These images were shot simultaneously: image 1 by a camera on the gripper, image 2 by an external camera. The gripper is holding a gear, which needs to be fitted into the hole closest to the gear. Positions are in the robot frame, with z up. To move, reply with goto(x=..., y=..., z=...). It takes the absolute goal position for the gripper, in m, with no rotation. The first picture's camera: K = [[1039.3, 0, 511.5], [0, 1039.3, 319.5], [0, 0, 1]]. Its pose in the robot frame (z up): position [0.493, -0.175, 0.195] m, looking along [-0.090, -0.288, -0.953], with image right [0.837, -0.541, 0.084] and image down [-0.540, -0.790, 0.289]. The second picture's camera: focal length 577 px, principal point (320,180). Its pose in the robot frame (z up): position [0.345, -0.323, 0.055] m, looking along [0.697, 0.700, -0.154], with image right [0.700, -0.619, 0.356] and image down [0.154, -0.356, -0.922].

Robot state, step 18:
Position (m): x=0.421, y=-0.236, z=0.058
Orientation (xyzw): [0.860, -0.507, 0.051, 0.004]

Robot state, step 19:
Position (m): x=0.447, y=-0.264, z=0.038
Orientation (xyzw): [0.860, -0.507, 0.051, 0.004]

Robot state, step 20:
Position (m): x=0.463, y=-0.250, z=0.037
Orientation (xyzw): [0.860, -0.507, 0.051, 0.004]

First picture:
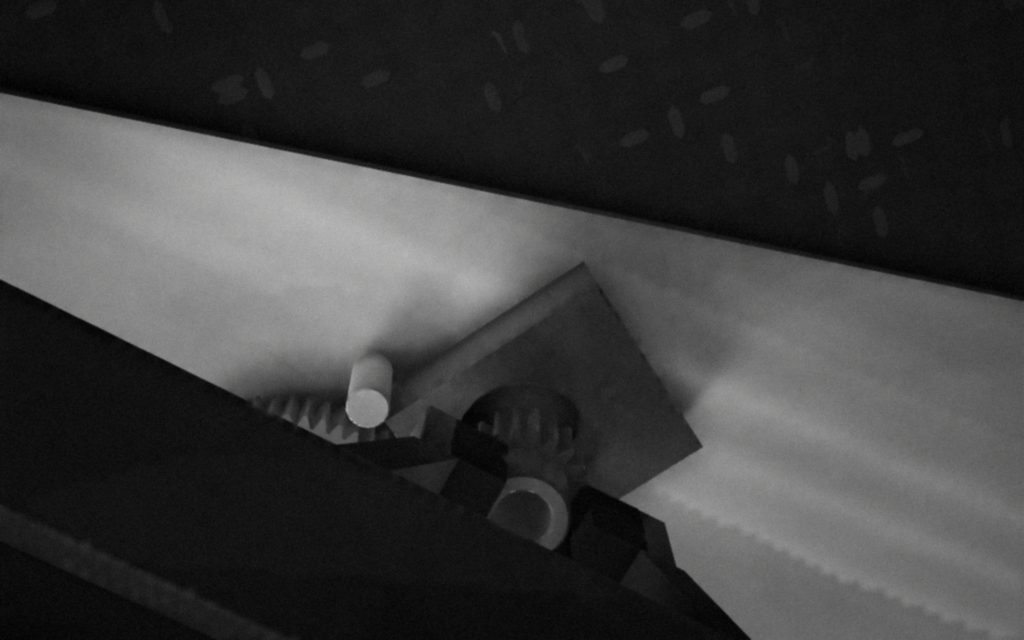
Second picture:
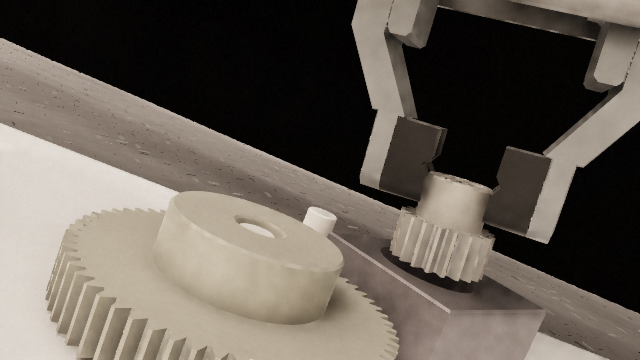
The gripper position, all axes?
x=0.463, y=-0.250, z=0.037
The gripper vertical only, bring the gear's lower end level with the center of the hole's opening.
goto(x=0.463, y=-0.250, z=0.034)
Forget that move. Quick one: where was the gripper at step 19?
x=0.447, y=-0.264, z=0.038
